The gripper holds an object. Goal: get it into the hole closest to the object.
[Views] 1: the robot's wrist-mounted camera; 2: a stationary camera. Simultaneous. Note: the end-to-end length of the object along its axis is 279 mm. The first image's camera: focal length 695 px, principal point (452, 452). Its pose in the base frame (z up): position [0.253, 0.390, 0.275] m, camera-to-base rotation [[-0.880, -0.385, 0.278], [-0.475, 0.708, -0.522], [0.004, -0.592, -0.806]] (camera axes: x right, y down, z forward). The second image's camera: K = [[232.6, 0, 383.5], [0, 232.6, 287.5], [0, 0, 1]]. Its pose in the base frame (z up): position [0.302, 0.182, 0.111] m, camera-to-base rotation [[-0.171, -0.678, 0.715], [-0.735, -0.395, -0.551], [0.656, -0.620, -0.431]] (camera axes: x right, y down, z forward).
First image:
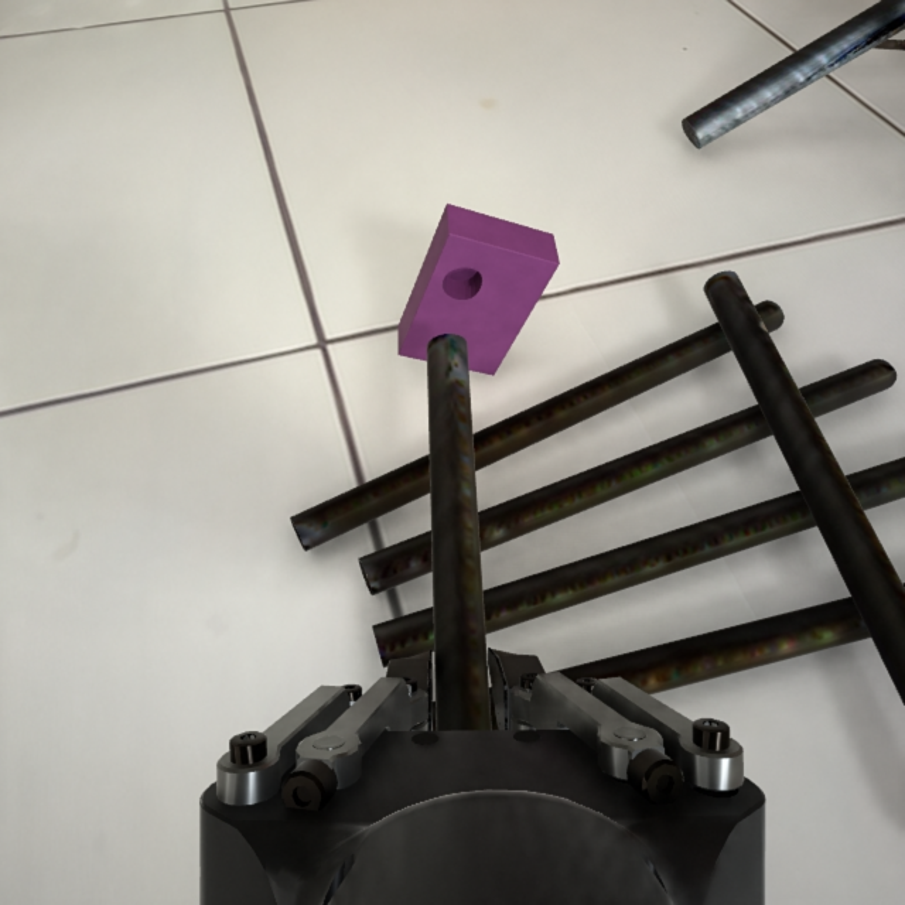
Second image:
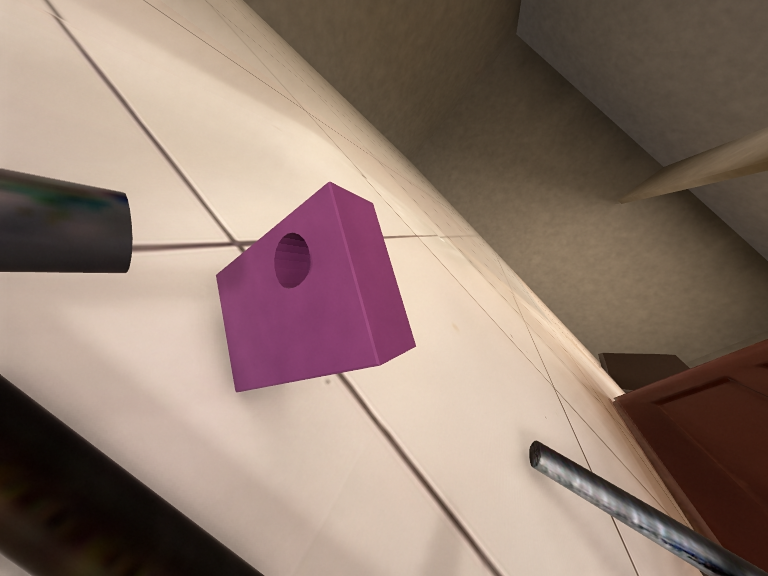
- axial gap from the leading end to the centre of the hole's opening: 35.4 mm
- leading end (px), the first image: (447, 347)
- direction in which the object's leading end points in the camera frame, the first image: [-0.04, -0.84, 0.55]
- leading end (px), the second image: (125, 234)
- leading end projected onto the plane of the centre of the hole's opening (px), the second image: (274, 252)
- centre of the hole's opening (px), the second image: (291, 261)
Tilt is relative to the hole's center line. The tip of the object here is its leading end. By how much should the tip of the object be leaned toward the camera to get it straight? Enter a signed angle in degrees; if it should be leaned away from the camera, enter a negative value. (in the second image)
-3°
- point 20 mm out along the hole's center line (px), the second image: (222, 255)
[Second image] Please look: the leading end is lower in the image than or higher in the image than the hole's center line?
higher
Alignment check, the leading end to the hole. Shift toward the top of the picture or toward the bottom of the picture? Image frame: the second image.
down
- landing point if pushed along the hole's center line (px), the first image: (444, 293)
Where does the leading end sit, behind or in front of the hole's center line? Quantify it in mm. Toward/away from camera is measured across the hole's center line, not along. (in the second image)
9.8 mm behind
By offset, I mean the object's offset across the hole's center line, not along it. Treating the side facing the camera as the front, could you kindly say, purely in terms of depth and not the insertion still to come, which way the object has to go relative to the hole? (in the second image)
Toward the front
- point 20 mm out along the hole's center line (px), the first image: (465, 313)
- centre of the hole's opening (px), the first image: (463, 283)
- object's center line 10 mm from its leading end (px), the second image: (45, 226)
